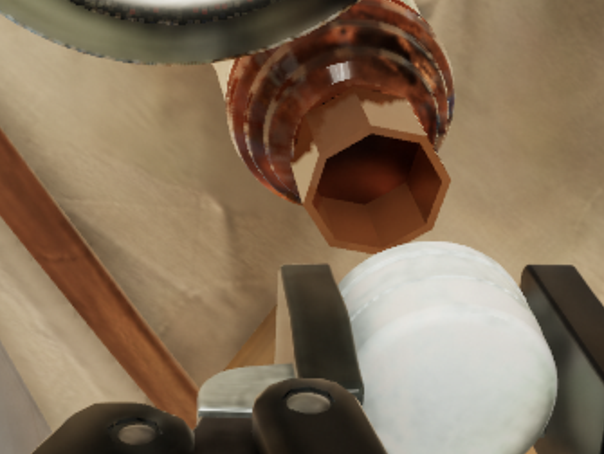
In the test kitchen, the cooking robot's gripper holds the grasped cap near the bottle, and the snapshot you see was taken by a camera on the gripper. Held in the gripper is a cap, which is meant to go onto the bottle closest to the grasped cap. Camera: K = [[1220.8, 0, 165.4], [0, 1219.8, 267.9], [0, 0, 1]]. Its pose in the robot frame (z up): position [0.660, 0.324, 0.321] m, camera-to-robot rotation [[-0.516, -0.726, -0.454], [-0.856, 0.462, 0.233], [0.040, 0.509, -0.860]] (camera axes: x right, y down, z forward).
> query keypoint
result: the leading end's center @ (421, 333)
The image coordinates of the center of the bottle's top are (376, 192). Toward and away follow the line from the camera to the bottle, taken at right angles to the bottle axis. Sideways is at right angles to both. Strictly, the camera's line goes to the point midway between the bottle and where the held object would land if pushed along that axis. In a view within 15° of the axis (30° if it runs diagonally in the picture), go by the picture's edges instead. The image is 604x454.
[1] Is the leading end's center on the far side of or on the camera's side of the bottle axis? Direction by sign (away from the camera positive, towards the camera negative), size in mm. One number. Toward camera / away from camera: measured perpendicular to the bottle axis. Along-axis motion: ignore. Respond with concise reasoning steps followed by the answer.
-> Leading end at (421, 333), bottle at (376, 192)
Gap along the axis ≈ 34.5 mm
Pushed straight on, it lands at (376, 218)
Its miss has a component of 24.1 px away from the camera
Scale that way ≈ 5.21 px/mm
Offset = 24.1 / 5.21 = 4.6 mm
Answer: 4.6

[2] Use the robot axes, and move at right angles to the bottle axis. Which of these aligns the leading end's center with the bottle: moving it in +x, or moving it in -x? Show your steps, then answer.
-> Move right ≈ 1.7 mm, along [-0.12, -0.99, 0.00]
Move away from the camera ≈ -4.6 mm, along [-0.99, 0.12, 0.00]
x: 1.7 × -0.12 + -4.6 × -0.99 = 4.4 mm
Answer: +x

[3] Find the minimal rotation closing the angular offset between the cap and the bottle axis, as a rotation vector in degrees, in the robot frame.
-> [-1, -6, 0]

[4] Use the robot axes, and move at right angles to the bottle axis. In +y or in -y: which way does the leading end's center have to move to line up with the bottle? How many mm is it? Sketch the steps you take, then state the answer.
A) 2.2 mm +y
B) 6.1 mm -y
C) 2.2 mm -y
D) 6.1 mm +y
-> Move right ≈ 1.7 mm, along [-0.12, -0.99, 0.00]
Move away from the camera ≈ -4.6 mm, along [-0.99, 0.12, 0.00]
y: 1.7 × -0.99 + -4.6 × 0.12 = -2.2 mm
Answer: C

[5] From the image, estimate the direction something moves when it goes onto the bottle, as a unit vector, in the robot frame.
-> [0.00, 0.00, -1.00]

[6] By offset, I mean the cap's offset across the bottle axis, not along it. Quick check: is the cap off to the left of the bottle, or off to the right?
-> It's off to the left.

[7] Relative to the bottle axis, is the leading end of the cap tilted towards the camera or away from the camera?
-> Away

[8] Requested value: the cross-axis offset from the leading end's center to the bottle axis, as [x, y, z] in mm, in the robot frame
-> [4.4, -2.3, 0.0]

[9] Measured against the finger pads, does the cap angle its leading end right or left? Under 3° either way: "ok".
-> ok

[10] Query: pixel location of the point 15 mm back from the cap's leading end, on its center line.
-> (443, 387)

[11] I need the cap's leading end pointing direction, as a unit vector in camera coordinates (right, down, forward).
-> [0.00, -0.43, 0.90]

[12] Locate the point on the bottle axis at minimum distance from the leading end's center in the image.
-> (423, 304)
